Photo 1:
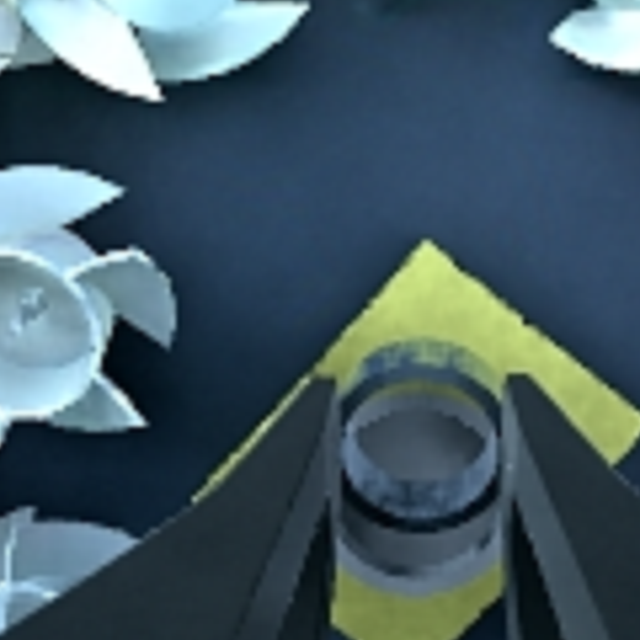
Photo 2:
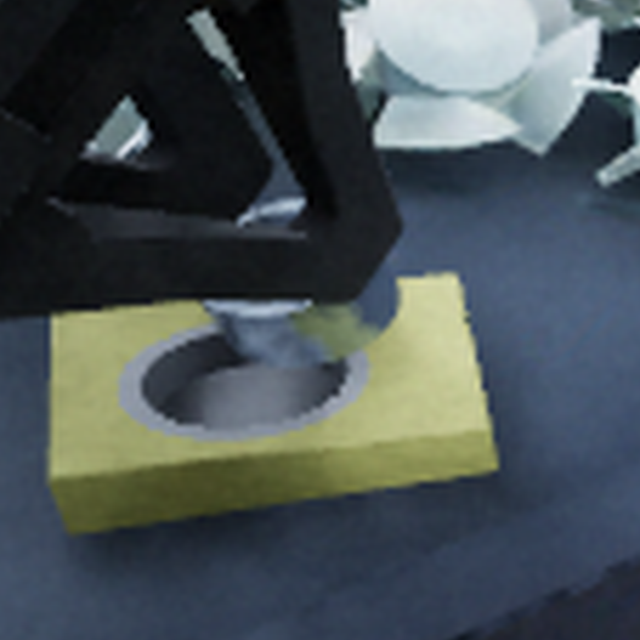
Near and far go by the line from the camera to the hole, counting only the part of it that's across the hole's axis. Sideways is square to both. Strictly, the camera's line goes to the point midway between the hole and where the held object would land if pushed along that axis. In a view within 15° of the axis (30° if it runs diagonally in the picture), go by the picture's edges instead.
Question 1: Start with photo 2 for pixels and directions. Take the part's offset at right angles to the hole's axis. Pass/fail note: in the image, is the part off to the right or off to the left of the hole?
Off to the right
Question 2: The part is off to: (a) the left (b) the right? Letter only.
b
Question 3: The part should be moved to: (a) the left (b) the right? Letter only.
a
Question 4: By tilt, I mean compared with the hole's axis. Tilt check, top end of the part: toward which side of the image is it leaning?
Left
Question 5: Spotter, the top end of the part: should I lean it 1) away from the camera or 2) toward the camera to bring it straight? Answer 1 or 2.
1
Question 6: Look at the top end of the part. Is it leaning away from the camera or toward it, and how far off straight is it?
Toward the camera, 9 degrees
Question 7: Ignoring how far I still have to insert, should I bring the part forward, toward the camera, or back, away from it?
I should bring it forward.
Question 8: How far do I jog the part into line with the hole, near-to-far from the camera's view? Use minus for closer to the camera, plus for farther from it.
-6.2 mm
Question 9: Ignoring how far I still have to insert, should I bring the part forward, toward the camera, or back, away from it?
I should bring it forward.
